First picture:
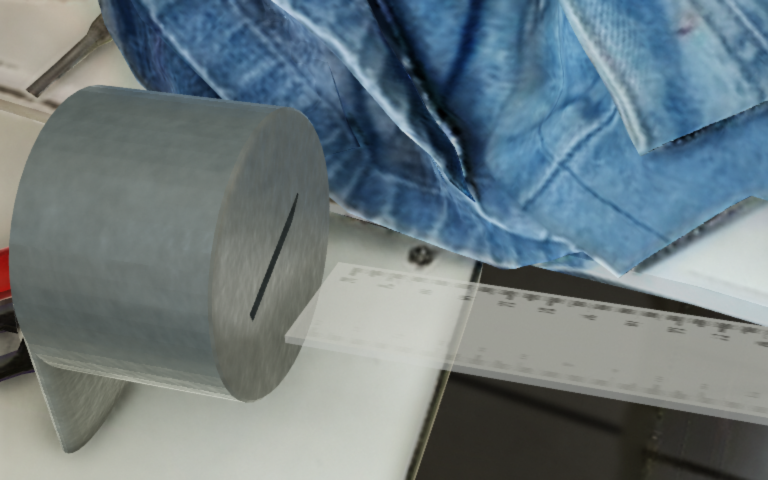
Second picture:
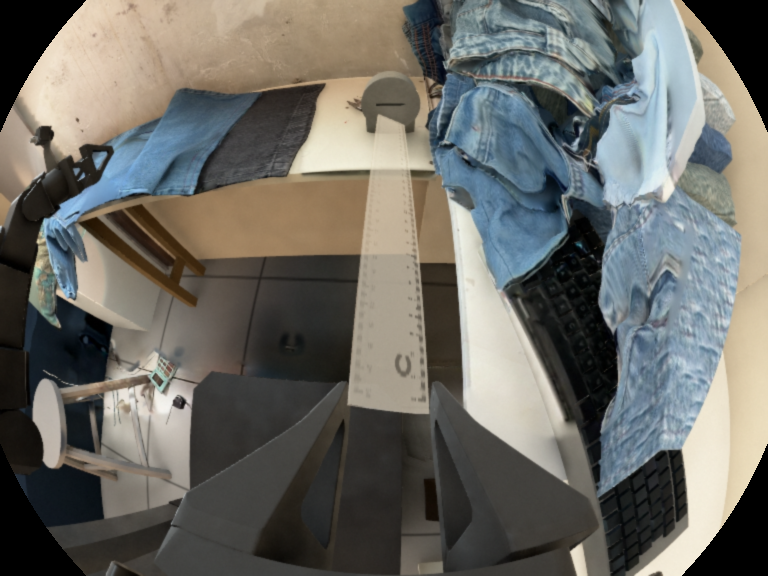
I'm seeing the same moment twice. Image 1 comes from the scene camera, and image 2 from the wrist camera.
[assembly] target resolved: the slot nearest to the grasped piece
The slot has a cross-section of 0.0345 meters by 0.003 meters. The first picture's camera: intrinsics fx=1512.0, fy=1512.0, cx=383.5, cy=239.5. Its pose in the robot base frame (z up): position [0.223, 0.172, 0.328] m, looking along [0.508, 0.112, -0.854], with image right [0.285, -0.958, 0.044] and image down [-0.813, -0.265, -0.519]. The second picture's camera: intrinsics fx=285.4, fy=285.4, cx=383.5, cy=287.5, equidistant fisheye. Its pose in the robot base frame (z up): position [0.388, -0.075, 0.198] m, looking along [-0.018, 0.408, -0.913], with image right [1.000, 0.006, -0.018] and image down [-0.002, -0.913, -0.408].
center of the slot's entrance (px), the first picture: (275, 255)
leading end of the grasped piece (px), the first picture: (312, 300)
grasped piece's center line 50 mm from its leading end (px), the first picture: (513, 333)
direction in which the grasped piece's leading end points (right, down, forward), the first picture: [-0.94, -0.13, 0.33]
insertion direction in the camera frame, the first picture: [-0.94, -0.14, 0.31]
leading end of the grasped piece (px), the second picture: (391, 120)
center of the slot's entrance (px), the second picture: (390, 104)
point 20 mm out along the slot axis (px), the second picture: (390, 109)
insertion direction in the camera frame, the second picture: [0.01, -0.79, 0.61]
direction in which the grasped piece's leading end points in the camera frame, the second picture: [0.02, -0.78, 0.62]
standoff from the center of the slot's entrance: 4.8 mm
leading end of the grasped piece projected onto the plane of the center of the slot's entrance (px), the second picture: (391, 118)
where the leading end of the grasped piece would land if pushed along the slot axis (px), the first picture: (294, 298)
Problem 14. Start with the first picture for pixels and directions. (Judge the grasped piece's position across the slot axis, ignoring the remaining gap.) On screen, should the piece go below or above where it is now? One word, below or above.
above
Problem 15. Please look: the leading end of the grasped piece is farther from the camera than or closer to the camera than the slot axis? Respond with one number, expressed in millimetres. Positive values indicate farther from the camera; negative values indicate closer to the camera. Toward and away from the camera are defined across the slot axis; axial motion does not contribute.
16.2
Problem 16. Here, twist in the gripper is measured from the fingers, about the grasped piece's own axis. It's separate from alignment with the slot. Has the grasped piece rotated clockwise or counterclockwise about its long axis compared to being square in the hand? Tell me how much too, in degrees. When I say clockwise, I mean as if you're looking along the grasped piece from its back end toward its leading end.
clockwise, 26°
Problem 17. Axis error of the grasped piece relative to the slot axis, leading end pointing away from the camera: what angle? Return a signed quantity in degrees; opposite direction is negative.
1
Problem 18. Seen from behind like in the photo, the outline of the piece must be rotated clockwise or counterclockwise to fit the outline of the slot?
counterclockwise
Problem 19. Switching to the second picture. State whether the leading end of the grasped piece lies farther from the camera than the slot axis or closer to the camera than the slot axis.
farther
